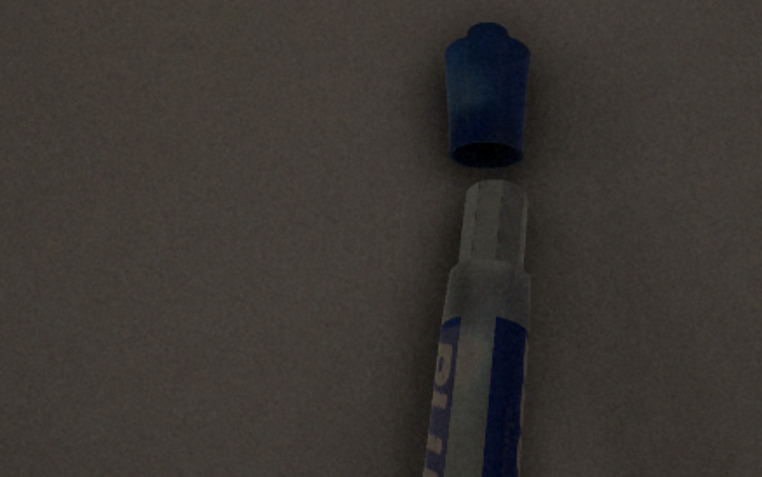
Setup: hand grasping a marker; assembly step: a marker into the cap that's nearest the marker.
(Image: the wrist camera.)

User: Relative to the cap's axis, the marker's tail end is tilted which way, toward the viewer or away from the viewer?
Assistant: toward
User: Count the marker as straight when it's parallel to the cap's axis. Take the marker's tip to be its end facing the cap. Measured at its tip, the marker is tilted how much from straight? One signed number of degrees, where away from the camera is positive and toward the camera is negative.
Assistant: +12°
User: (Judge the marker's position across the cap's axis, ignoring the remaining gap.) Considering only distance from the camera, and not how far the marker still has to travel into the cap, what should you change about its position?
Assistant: Move it farther from the camera
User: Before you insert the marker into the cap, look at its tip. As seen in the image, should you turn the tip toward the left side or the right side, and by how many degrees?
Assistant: The left side, 4 degrees
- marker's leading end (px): (497, 195)
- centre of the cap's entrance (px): (486, 155)
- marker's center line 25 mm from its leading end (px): (487, 306)
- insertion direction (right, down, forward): [0.01, -0.97, 0.26]
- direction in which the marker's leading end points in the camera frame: [0.08, -0.89, 0.45]
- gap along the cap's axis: 9.8 mm
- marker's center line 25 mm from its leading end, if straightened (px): (496, 314)
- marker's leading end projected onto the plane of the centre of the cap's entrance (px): (498, 151)
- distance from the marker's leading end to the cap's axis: 3.5 mm
